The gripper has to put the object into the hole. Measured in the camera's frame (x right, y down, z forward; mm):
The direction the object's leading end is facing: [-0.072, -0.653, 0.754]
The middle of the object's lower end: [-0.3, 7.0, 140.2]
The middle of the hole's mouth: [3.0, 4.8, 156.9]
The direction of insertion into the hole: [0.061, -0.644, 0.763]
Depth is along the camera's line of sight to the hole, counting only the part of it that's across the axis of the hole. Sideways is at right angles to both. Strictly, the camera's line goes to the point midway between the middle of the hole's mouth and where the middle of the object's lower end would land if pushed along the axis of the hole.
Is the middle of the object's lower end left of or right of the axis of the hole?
Left

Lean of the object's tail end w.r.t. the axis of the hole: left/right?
Right

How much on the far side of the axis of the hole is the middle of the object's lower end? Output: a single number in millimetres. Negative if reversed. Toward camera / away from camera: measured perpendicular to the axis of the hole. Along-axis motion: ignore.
-8.9

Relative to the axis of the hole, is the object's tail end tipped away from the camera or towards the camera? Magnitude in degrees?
0°
